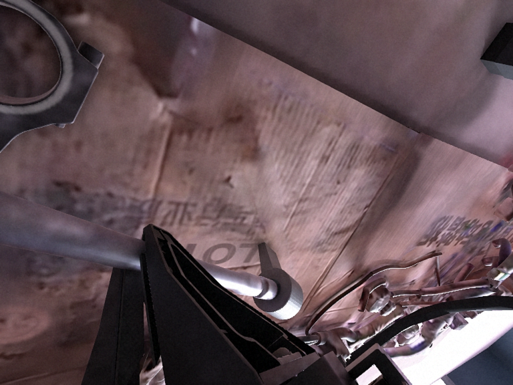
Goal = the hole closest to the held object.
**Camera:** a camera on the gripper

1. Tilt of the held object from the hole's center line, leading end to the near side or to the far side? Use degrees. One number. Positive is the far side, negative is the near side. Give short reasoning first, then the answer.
Leading end at (268, 289)
50 mm back along its center line: (249, 284)
If it were straight, that would be at (241, 270)
The difference has a component of 12.2 px to the near side
At about 1.05 px/mm, that's 12.2 / 1.05 = 11.6 mm
Its back end leans asin(11.6 / 50) = 13° that way, so its leading end points to the far side
Answer: 13

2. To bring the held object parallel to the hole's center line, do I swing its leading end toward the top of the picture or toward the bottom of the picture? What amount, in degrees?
Down, 6°

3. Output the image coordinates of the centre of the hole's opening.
(271, 288)

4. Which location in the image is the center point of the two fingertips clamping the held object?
(148, 244)

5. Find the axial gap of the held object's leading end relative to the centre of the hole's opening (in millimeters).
3.3 mm

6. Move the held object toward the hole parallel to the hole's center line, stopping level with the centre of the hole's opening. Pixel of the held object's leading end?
(270, 290)
